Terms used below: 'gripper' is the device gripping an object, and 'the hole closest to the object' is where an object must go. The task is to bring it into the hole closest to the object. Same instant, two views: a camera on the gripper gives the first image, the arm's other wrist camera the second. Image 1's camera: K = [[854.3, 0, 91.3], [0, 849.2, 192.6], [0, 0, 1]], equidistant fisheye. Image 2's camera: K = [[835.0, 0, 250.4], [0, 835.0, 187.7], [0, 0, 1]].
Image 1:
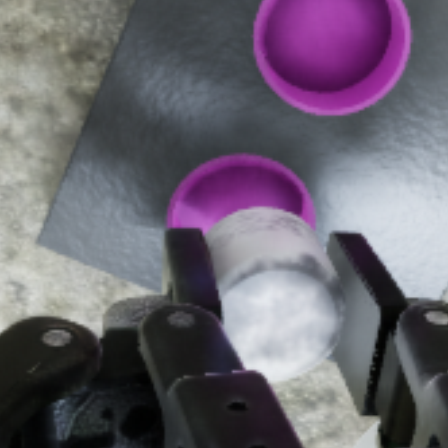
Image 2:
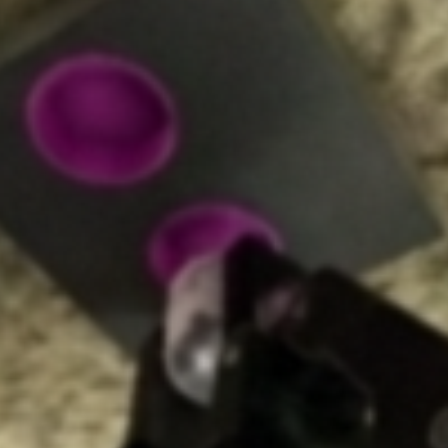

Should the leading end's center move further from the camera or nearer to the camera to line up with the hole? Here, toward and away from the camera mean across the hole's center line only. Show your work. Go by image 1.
Image 1: leading end at (257, 270), hole at (241, 224)
Image 2: leading end at (229, 300), hole at (214, 258)
Let g be the gap along the axis, d the offset away from image 1's camera, and s the offset to the right in image 1
s ≈ 2.7 mm
In image 1 it looks 9.9 mm out along the axis: 0.41 g + 0.91 d - 0.02 s = 9.9
In image 2 it looks 9.8 mm out along the axis: 0.65 g + 0.3 d - 0.7 s = 9.8
Solving: g = 16.3 mm, d = 3.6 mm
So: Nearer
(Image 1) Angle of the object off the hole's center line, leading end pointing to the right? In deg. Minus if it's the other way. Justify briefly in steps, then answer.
Leading end at (257, 270)
20 mm back along its center line: (273, 318)
If it were straight, that would be at (262, 319)
The difference has a component of 11.3 px to the right
At about 5.33 px/mm, that's 11.3 / 5.33 = 2.1 mm
Its tail end leans asin(2.1 / 20) = 6° that way, so its leading end points to the left
So: -6
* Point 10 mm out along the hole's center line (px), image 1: (242, 243)
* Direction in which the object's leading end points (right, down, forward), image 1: [0.02, -0.37, 0.93]
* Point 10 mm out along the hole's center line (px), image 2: (212, 284)
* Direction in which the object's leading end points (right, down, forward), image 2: [-0.04, -0.50, 0.86]
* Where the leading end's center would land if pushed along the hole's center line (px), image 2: (231, 255)
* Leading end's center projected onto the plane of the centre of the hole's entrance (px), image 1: (254, 237)
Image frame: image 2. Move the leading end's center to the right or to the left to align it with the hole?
Left
